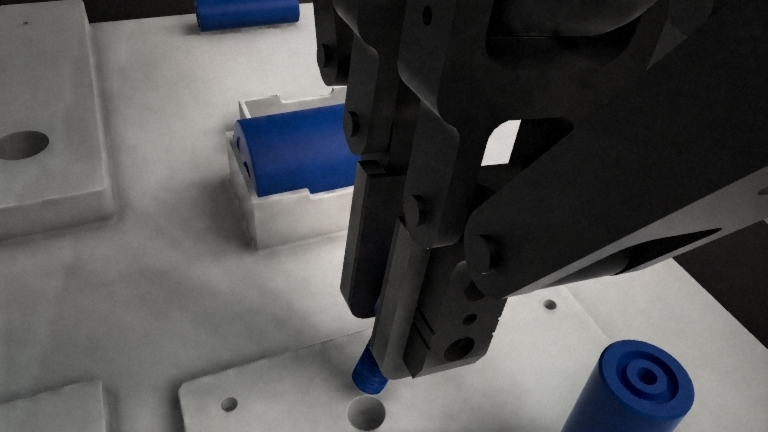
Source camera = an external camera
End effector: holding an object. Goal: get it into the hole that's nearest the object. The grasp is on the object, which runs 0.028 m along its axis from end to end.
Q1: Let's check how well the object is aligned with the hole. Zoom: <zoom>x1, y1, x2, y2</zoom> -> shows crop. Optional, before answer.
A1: <zoom>310, 322, 420, 432</zoom>
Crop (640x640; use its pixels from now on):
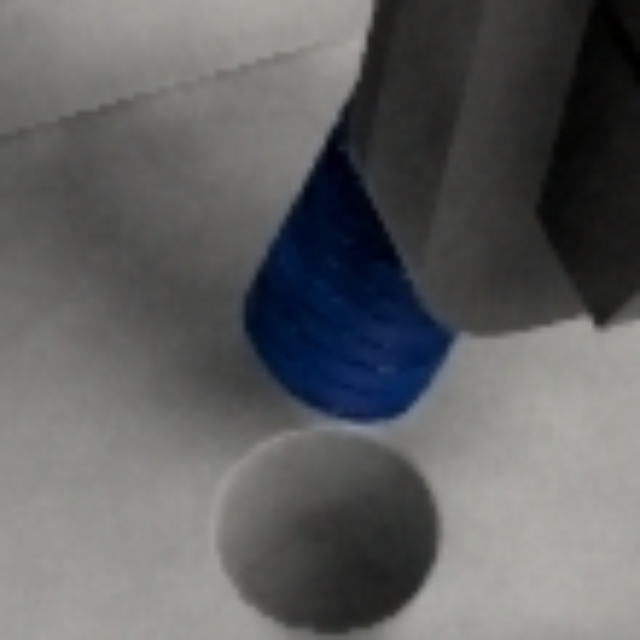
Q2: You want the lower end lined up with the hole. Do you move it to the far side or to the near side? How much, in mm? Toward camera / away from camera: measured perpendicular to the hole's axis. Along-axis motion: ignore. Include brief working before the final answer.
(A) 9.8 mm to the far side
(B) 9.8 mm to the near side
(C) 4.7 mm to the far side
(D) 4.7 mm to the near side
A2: Lower end at (333, 346), hole at (326, 526)
Gap along the axis ≈ 5.5 mm
Pushed straight in, it lands at (326, 421)
Its miss has a component of 104.0 px to the far side
Scale that way ≈ 21.98 px/mm
Offset = 104.0 / 21.98 = 4.7 mm
So: D
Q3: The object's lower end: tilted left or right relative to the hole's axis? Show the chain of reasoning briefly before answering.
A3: Lower end at (333, 346)
10 mm back along its center line: (428, 173)
If it were straight, that would be at (347, 199)
The difference has a component of 78.4 px right
At about 25.88 px/mm, that's 78.4 / 25.88 = 3.0 mm
Its tail end leans asin(3.0 / 10) = 17° that way, so its lower end points left
So: left
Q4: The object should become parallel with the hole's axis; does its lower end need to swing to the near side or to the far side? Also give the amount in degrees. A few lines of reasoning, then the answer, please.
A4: Lower end at (333, 346)
10 mm back along its center line: (428, 173)
If it were straight, that would be at (347, 199)
The difference has a component of 44.0 px to the far side
At about 21.58 px/mm, that's 44.0 / 21.58 = 2.0 mm
Its tail end leans asin(2.0 / 10) = 12° that way, so its lower end points to the near side
So: 12° to the far side
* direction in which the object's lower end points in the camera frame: [-0.38, 0.80, 0.46]
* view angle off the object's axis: 48°
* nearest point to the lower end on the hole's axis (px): (333, 452)
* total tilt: 21°
